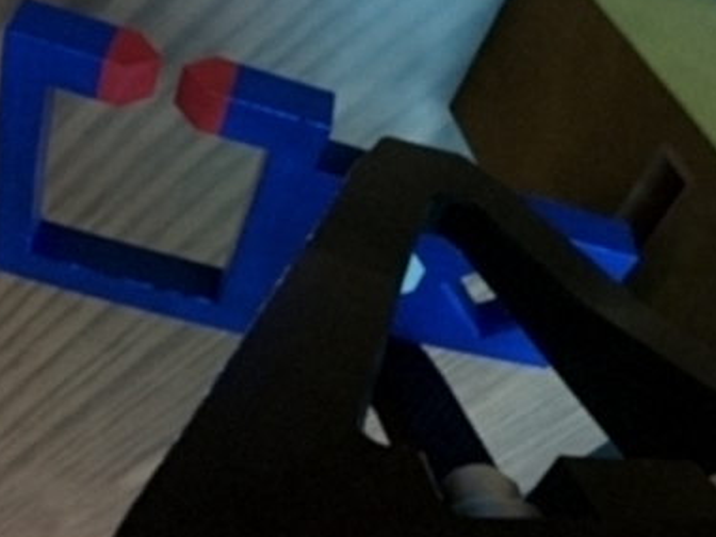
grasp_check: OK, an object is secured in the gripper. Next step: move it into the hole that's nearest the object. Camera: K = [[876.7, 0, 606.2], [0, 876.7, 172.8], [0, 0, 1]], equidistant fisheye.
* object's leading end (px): x=586, y=300
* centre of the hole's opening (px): x=625, y=237
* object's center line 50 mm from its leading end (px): x=257, y=219
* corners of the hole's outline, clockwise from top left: x=660, y=148, x=687, y=184, x=592, y=319, x=571, y=282
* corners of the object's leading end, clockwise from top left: x=629, y=223, x=638, y=259, x=547, y=370, x=541, y=335
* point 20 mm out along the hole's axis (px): x=520, y=227
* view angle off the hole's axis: 48°
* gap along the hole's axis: 7.1 mm
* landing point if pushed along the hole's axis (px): x=621, y=301
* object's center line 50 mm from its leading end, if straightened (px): x=264, y=287
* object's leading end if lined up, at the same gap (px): x=590, y=234

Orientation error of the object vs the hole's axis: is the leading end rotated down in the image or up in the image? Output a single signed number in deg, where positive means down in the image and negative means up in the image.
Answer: 10

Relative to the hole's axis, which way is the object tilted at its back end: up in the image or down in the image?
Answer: up

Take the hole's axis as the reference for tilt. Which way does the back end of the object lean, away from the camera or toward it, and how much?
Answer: Away from the camera, 11 degrees.

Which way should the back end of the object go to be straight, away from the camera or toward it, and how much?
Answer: Toward the camera, 11 degrees.

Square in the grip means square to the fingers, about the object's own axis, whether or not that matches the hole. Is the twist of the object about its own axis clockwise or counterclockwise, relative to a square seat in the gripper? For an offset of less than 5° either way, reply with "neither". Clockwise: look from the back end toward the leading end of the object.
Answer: clockwise

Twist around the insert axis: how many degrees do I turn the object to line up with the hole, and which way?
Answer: 6°, counterclockwise

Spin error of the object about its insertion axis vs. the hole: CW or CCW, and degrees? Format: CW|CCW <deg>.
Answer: CW 6
